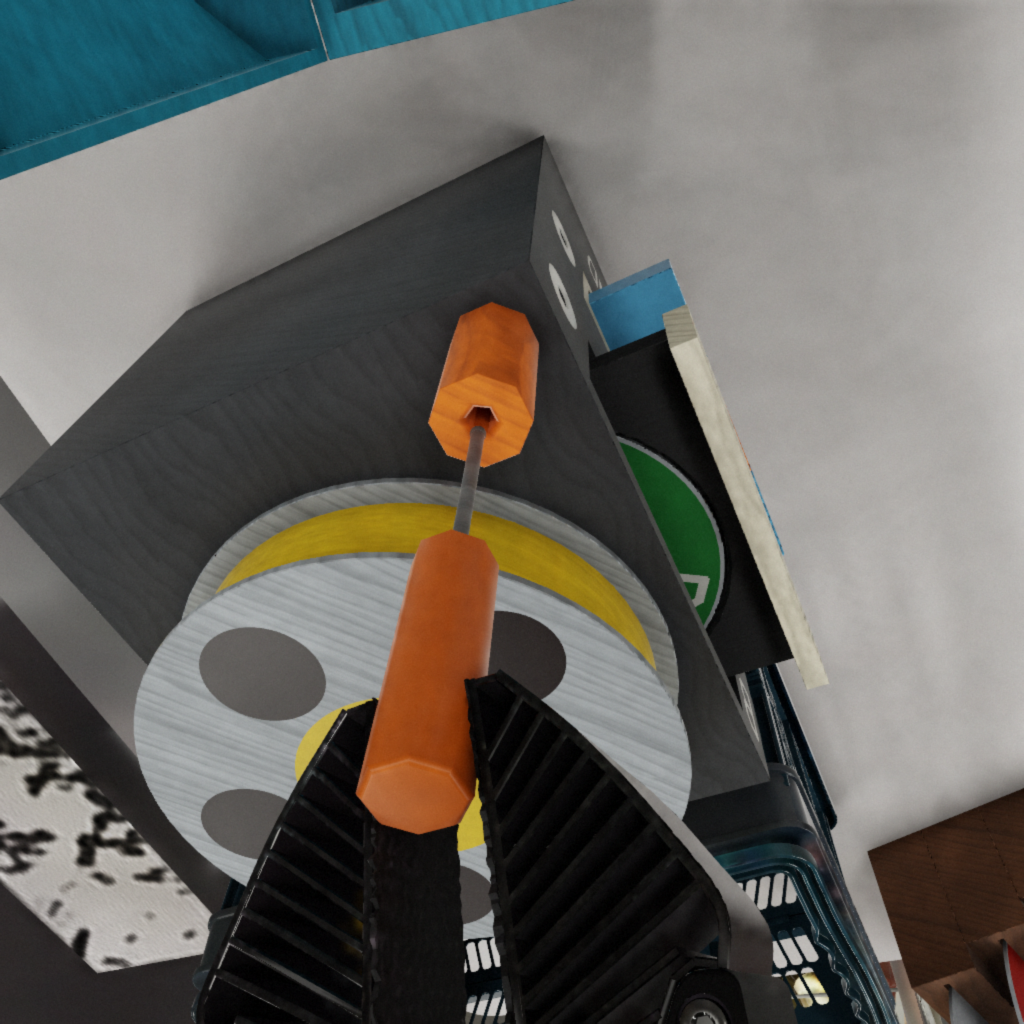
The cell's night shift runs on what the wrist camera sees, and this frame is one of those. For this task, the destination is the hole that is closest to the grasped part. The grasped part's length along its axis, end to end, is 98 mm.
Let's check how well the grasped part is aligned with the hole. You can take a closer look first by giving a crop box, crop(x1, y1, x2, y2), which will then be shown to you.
crop(420, 370, 570, 520)
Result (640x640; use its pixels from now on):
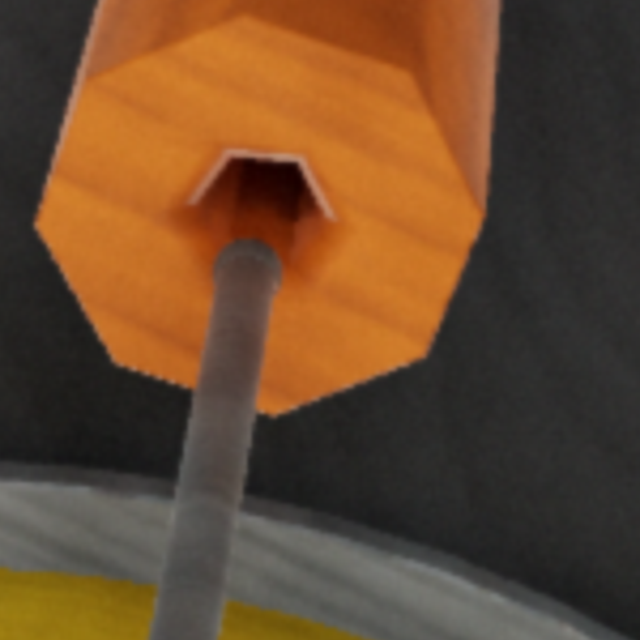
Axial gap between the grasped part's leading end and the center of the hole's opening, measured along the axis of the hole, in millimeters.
6.6 mm
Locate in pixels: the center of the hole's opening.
x=258, y=222
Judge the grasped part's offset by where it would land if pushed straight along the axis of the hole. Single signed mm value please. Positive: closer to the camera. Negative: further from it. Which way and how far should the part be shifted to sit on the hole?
-1.5
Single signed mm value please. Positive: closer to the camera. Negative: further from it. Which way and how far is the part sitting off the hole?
1.5
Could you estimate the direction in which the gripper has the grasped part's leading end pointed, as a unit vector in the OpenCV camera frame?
[0.05, -0.55, 0.83]
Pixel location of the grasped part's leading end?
x=250, y=256
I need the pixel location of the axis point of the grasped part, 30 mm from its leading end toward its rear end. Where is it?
x=194, y=577
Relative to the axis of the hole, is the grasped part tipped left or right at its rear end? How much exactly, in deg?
0°
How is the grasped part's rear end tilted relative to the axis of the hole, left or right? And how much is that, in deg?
0°
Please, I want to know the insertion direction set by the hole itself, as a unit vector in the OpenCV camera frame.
[0.05, -0.55, 0.83]
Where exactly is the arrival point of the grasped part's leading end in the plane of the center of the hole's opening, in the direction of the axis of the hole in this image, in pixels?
x=261, y=196
